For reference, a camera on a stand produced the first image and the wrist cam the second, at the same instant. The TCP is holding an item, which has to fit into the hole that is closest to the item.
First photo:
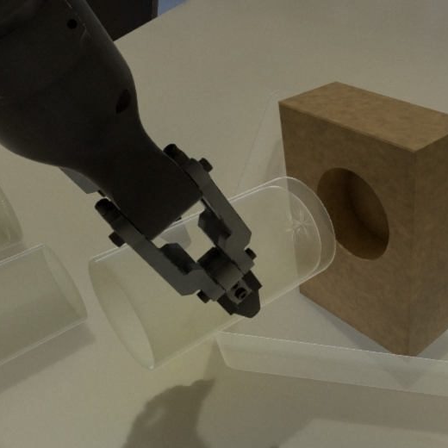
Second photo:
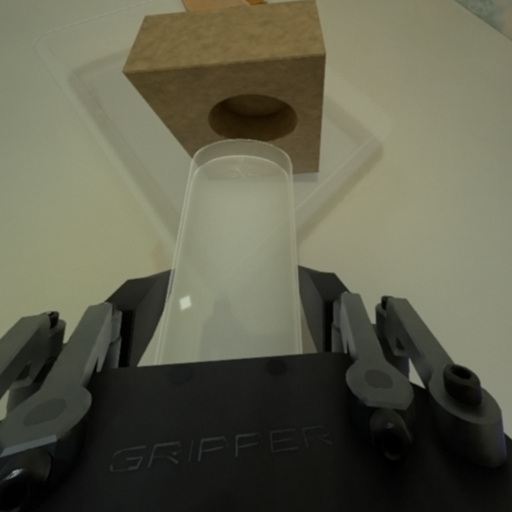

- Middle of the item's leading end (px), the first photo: (303, 222)
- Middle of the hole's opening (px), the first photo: (351, 215)
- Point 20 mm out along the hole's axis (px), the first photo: (329, 228)
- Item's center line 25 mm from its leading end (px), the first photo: (271, 239)
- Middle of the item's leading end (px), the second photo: (243, 161)
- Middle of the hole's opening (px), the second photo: (253, 122)
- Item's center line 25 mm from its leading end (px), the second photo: (240, 200)
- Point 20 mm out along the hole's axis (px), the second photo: (253, 146)
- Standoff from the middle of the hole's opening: 36.5 mm
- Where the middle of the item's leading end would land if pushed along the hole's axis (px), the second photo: (245, 115)
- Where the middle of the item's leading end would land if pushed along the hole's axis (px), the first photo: (345, 200)
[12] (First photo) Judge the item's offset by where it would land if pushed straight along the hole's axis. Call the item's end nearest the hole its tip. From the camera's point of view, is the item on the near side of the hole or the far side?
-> The near side.
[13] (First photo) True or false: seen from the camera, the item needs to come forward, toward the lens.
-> False
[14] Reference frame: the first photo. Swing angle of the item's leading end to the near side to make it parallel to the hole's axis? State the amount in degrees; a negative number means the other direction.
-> 0
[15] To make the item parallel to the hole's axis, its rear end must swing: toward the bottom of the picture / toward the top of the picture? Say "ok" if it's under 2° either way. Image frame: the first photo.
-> ok
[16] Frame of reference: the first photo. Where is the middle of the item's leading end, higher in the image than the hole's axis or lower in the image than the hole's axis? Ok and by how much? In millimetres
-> 10.4 mm higher
